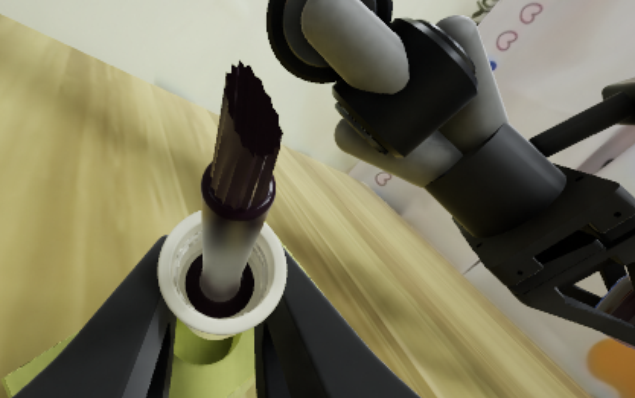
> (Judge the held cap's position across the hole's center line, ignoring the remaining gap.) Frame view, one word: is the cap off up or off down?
up
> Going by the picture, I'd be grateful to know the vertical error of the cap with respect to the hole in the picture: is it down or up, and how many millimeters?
Up, 2.4 mm
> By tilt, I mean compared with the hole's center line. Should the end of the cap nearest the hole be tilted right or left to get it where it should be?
left
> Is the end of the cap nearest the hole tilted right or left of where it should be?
right
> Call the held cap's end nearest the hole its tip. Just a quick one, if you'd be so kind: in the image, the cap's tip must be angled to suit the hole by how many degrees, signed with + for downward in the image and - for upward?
+6°
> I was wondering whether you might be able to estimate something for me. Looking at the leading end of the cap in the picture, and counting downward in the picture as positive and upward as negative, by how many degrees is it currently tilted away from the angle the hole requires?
-6°
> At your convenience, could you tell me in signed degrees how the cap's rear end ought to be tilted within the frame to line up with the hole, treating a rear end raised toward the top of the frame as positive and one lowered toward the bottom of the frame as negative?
+6°
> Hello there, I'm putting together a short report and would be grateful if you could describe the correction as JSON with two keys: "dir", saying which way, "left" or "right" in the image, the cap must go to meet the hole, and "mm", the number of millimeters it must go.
{"dir": "left", "mm": 2.2}
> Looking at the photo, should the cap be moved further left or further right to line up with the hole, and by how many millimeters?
Further left, 2.2 mm
